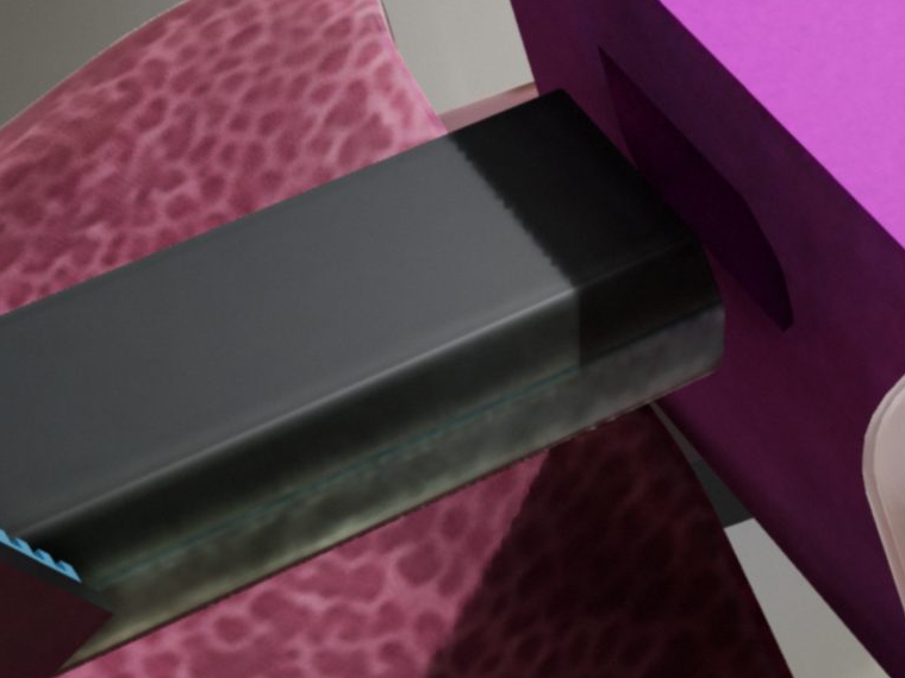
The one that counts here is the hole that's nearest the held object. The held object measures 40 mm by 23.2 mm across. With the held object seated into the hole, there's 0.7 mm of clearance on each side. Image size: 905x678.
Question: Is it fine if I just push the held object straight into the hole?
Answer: No. Swing the held object's back end 7° down in the image and 9° away from the camera, pivoting on its leading end. Shift the held object 0.9 mm up in the image and 6.8 mm towards the camera. Then guide it straight in.
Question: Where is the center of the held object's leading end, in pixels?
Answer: [641, 238]
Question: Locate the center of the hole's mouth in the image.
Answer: [698, 196]
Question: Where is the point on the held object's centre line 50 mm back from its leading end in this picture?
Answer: [297, 389]
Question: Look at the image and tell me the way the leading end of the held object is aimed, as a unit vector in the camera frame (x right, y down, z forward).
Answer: [0.84, -0.35, 0.41]
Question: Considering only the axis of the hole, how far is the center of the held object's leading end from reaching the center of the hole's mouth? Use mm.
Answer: 7.7 mm
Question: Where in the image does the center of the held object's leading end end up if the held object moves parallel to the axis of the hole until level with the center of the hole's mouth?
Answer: [690, 209]
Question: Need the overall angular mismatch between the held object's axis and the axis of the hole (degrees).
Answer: 12°
